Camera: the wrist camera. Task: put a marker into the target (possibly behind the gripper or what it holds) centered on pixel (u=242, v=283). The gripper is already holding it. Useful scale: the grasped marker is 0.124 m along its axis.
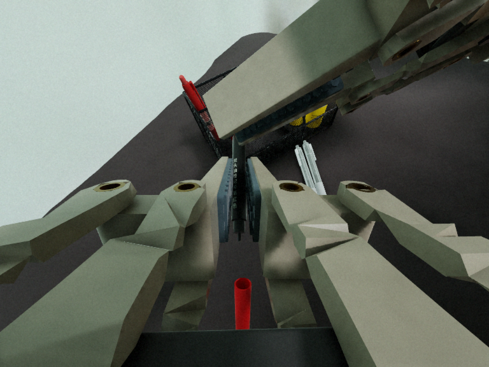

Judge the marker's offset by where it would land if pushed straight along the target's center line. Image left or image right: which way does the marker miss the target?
Image left
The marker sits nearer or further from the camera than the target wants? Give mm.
Further, 2 mm.
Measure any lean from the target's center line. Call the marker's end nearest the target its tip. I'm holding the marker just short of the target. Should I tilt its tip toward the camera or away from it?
Away from the camera.
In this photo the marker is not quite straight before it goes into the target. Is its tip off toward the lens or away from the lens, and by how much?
Toward the lens, 33°
